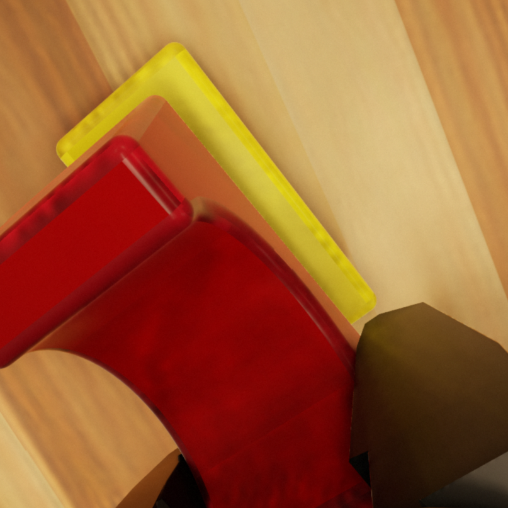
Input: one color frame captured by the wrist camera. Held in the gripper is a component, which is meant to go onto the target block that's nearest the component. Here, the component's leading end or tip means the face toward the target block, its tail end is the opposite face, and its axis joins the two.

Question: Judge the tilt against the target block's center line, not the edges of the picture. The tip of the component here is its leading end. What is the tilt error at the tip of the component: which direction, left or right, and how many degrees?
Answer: Right, 2°
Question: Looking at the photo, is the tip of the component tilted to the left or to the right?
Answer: To the right.
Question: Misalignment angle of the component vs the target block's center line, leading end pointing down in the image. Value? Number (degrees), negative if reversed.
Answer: -8
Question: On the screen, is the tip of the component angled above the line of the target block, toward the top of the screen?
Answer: Yes
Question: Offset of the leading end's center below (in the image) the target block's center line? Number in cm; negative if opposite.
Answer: 0.80
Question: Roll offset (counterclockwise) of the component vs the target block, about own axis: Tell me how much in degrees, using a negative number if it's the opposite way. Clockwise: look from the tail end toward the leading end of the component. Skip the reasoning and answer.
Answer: 0
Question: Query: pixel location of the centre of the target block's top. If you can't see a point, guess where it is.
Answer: (221, 230)
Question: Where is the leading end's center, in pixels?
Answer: (215, 308)
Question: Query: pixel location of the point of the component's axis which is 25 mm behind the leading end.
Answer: (206, 402)
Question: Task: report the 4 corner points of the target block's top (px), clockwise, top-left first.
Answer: (49, 148), (174, 37), (381, 306), (260, 392)
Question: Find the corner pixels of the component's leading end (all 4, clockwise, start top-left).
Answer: (6, 221), (158, 87), (405, 387), (259, 476)
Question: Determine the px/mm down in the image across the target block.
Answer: 5.5
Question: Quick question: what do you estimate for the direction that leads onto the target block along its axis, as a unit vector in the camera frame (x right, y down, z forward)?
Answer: [0.01, -0.30, 0.95]
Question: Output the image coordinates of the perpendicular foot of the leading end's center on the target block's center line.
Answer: (220, 257)
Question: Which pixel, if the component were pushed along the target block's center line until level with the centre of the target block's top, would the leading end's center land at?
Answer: (217, 272)
